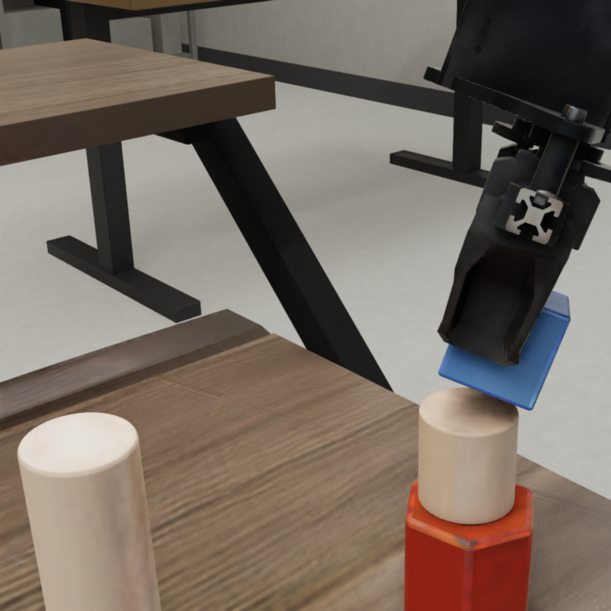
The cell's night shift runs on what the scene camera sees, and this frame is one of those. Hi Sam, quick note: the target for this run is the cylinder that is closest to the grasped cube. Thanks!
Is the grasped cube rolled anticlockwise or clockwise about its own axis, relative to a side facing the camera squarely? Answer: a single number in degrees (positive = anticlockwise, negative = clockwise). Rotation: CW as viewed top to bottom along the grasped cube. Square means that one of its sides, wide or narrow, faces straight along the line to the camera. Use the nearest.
3
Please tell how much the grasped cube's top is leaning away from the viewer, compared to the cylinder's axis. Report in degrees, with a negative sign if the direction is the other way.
10
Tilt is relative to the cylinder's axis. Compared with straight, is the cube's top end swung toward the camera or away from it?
The top end is swung away from the camera.
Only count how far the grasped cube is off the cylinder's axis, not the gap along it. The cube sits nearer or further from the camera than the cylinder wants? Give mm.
Further, 3.9 mm.
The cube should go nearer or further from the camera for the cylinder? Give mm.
Nearer, 3.9 mm.
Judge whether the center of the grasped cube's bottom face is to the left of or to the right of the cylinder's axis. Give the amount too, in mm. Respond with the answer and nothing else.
right, 5.0 mm
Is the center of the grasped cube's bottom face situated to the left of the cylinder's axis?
no
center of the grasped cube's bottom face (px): (487, 379)
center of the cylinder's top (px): (468, 409)
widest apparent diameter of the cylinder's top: 100 px
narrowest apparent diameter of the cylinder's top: 48 px
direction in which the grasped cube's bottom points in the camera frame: [-0.31, 0.91, 0.28]
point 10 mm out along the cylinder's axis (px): (469, 379)
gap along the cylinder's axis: 8.2 mm
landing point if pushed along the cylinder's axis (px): (486, 404)
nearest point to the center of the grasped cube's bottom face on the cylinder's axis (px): (469, 384)
